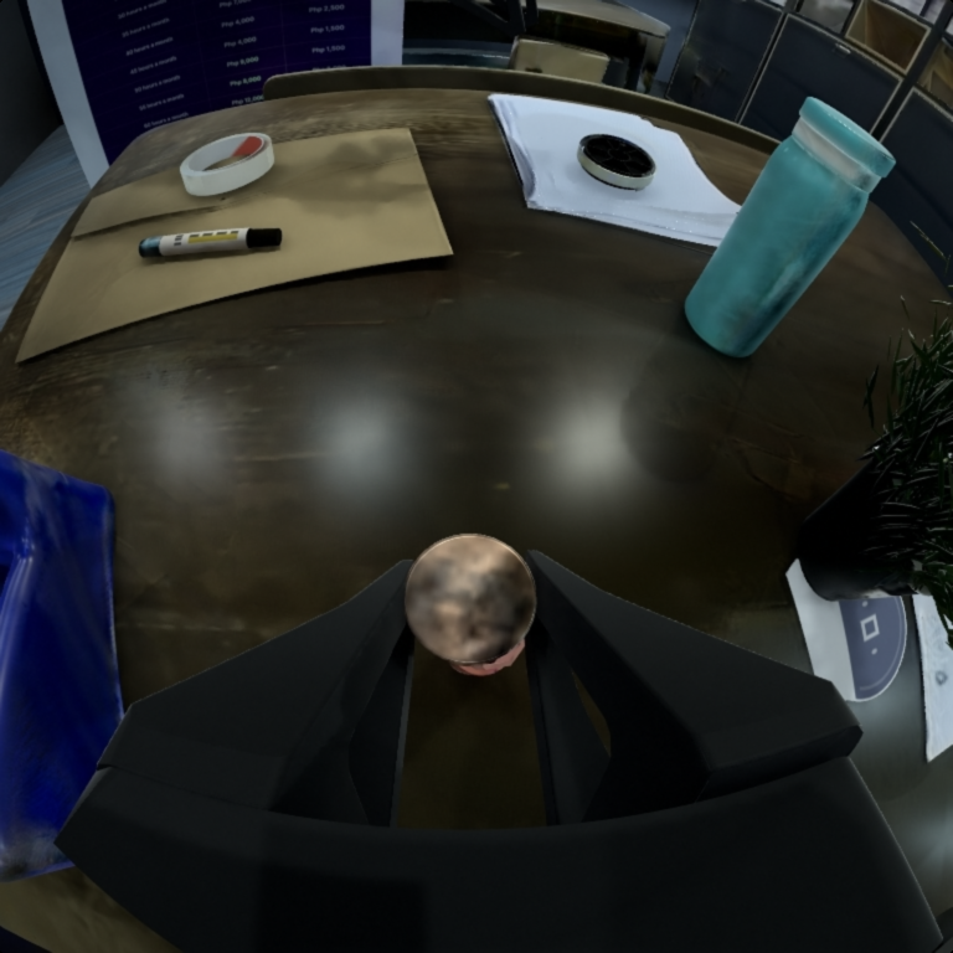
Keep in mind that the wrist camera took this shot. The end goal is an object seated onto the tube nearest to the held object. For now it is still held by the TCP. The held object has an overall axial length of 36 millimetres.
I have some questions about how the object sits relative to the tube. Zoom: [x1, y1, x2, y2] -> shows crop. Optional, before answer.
[360, 490, 590, 720]
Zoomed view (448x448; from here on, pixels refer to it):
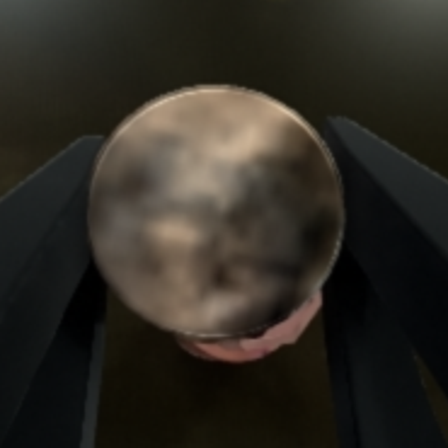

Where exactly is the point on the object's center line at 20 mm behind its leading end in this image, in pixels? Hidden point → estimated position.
(214, 230)

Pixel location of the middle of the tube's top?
(261, 288)

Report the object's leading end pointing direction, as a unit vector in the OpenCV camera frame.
[-0.02, 0.41, 0.91]

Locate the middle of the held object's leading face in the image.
(213, 250)

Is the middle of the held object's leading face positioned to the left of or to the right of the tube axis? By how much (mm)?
10.1 mm left

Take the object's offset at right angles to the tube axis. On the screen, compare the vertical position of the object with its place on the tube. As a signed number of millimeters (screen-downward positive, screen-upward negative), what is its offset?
-3.5 mm

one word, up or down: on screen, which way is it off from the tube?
up

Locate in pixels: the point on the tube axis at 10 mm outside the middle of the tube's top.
(270, 284)

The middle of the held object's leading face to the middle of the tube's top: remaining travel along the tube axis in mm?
Unclear from nearly end-on: about 14 to 30 mm. A look from the side would help.

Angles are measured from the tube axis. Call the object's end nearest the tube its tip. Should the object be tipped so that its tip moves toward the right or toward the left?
Its tip should move toward the left.

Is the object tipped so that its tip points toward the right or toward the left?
Its tip points toward the right.

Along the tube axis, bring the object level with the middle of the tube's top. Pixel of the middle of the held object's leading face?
(199, 267)
